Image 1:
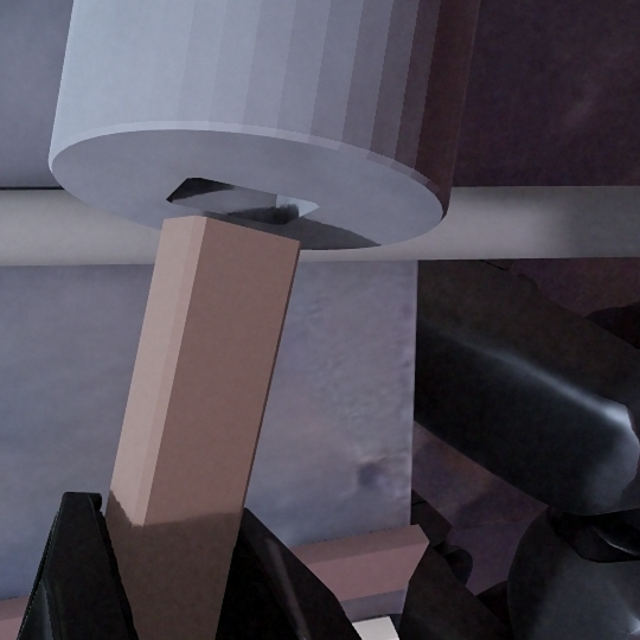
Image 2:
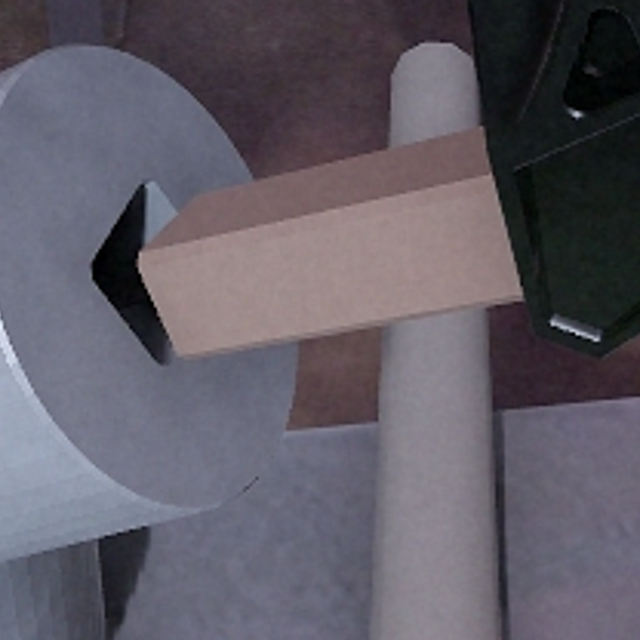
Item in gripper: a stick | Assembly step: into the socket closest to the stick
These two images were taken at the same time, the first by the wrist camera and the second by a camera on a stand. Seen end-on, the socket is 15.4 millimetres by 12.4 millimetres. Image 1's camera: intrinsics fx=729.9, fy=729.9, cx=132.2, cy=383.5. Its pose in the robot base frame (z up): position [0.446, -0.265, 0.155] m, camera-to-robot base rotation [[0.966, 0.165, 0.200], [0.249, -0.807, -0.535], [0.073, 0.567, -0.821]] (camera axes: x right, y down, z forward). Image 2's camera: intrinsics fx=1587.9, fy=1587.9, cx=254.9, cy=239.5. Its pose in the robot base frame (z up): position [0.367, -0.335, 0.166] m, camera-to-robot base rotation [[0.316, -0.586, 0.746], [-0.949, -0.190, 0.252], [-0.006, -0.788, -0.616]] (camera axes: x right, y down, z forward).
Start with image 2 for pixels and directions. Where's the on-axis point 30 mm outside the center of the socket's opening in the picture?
x=432, y=170
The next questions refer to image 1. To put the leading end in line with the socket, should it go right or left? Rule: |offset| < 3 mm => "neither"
neither
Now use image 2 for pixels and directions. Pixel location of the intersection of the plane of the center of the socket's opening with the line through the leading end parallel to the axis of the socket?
x=167, y=284
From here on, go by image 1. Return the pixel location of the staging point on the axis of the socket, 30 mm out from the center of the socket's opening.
x=199, y=458
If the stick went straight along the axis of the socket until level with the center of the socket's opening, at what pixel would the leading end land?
x=235, y=206
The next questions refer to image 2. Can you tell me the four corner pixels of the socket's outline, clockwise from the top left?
x=147, y=171, x=219, y=269, x=164, y=373, x=85, y=271
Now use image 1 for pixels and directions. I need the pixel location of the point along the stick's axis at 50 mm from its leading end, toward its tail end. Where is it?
x=148, y=627
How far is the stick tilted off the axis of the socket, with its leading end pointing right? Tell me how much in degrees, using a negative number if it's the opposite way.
3
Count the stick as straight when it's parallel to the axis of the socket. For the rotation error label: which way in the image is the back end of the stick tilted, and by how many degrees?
Left, 3°
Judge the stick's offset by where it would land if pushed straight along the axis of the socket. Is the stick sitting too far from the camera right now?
Yes
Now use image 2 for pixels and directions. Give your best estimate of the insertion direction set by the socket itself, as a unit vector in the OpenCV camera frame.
[-0.79, 0.28, 0.54]
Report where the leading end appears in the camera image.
x=191, y=275
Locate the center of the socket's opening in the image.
x=156, y=270
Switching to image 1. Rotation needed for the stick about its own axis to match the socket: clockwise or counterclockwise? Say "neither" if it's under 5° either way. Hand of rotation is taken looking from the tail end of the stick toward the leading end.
Counterclockwise
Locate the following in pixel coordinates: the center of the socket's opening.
x=239, y=203
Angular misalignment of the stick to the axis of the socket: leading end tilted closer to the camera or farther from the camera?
Closer
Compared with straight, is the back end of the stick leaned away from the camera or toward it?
Away from the camera
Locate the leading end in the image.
x=231, y=230
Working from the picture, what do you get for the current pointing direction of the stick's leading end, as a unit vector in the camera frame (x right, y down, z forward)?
[0.20, -0.98, -0.10]
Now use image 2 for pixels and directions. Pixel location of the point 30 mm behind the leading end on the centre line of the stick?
x=490, y=212
